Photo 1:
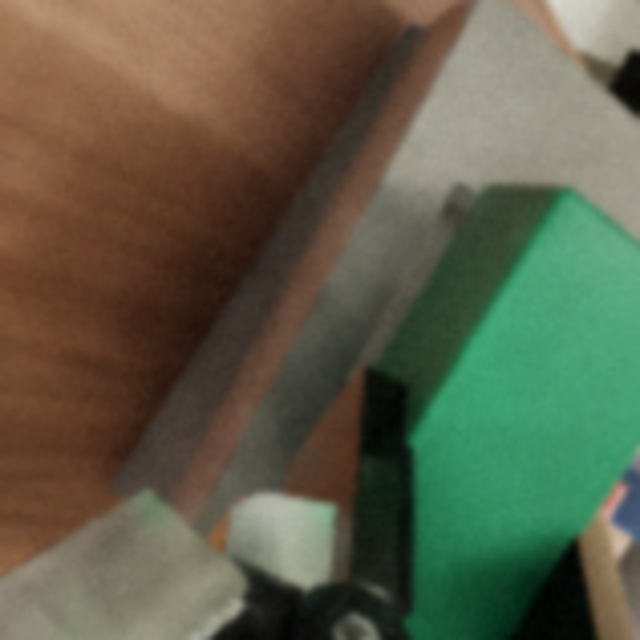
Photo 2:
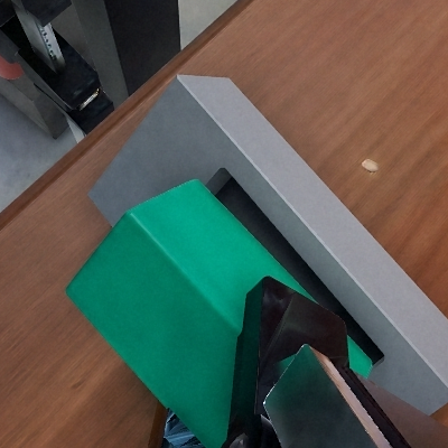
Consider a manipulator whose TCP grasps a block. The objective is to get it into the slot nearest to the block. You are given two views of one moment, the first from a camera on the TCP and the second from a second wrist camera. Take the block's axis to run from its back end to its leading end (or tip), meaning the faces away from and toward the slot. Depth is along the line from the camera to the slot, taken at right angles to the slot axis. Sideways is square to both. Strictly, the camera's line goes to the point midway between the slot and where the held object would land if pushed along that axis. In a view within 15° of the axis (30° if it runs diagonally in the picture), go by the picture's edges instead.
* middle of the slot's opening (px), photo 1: (437, 397)
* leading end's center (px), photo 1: (453, 404)
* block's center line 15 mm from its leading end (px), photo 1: (483, 433)
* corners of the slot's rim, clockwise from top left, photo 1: (457, 178), (593, 281), (421, 592), (268, 523)
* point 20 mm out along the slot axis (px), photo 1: (488, 418)
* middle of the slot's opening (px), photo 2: (262, 293)
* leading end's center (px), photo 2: (248, 301)
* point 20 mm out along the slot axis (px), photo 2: (220, 315)
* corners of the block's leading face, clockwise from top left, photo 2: (196, 175), (377, 362), (298, 425), (135, 248)
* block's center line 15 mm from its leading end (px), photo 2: (219, 328)
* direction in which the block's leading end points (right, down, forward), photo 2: [0.43, -0.22, 0.88]
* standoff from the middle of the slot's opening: 7.4 mm
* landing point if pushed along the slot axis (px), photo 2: (262, 294)
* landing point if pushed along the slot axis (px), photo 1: (436, 397)
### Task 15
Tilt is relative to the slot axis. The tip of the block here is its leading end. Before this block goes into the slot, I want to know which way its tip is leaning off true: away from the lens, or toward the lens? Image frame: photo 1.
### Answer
Away from the lens
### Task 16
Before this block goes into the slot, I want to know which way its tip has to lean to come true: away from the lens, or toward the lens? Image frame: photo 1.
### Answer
Toward the lens
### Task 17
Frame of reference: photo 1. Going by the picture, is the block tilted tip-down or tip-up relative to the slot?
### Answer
tip-up
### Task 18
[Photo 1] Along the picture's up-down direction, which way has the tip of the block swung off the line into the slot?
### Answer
Upward
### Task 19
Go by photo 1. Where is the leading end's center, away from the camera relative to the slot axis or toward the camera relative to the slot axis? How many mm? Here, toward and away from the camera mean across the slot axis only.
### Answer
0.2 mm toward
